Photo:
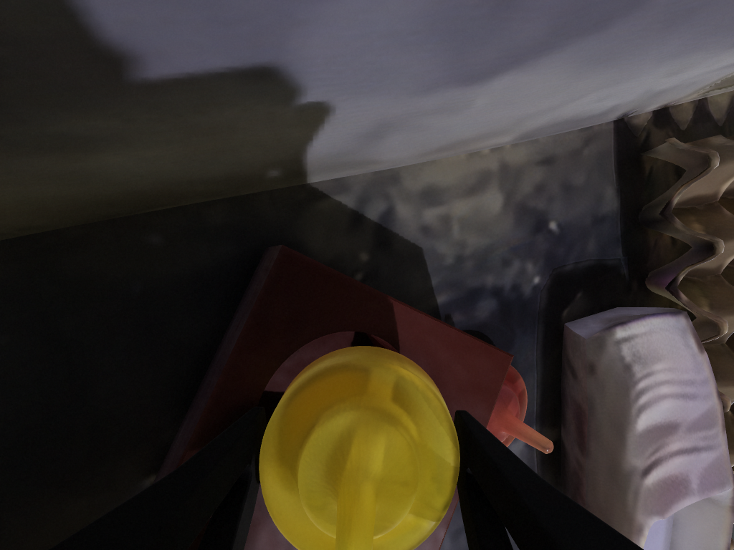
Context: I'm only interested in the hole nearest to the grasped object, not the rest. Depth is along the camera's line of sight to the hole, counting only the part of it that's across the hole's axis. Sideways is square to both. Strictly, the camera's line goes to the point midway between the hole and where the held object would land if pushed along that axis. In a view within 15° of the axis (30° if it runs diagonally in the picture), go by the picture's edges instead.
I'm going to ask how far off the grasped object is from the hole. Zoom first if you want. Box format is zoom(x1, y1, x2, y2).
zoom(200, 160, 590, 550)
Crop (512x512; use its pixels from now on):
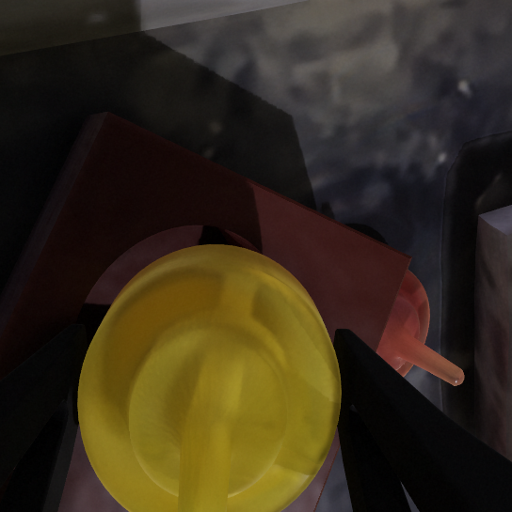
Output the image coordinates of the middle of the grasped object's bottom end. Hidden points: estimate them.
[211, 363]
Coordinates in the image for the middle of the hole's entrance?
[185, 339]
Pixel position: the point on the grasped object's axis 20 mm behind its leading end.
[208, 414]
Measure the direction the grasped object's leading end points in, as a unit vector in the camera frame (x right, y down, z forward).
[0.01, -0.02, 1.00]
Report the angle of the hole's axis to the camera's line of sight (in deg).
31°
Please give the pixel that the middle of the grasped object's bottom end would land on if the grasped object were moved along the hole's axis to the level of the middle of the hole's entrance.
[194, 340]
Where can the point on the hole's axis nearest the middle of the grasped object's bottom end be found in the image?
[201, 362]
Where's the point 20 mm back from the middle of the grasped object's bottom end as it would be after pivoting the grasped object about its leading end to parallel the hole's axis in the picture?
[248, 413]
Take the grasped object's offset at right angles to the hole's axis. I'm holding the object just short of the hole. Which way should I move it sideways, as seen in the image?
Left.
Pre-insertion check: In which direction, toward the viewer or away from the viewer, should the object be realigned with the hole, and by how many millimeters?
Toward the viewer, 1.8 mm
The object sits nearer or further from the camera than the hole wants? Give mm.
Further, 1.8 mm.
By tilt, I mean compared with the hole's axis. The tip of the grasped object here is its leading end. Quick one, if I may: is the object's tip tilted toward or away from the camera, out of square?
Away
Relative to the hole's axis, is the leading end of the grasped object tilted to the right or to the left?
Right
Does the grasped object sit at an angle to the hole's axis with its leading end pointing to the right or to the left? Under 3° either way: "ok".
Right
